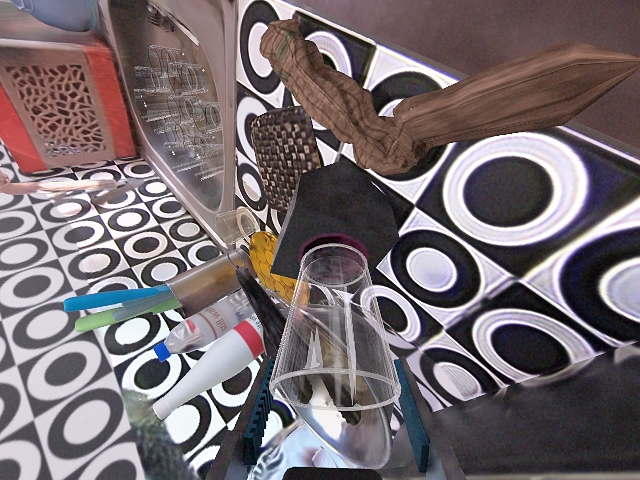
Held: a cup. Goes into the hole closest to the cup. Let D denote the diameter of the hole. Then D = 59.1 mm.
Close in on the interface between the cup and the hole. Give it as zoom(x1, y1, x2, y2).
zoom(210, 130, 530, 450)
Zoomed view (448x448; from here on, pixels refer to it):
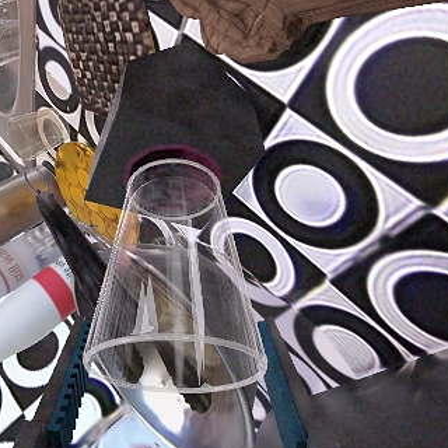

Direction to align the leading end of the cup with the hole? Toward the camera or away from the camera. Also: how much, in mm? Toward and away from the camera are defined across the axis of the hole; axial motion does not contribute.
26.8 mm away

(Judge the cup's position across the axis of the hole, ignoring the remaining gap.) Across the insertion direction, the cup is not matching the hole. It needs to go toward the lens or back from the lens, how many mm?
Back from the lens, 26.8 mm.

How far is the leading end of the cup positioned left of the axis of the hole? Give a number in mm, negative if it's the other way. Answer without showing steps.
-0.6

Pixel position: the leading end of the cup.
[173, 190]

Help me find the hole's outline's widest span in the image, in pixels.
87

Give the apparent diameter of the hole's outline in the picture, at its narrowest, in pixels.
58

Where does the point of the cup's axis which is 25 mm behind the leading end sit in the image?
[173, 228]

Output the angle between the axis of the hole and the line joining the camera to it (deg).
48.2

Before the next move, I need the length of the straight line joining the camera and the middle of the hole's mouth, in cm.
24.1 cm

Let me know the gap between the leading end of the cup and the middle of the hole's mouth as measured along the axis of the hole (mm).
31.9

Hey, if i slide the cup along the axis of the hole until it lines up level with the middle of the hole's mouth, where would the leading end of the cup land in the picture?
[173, 151]
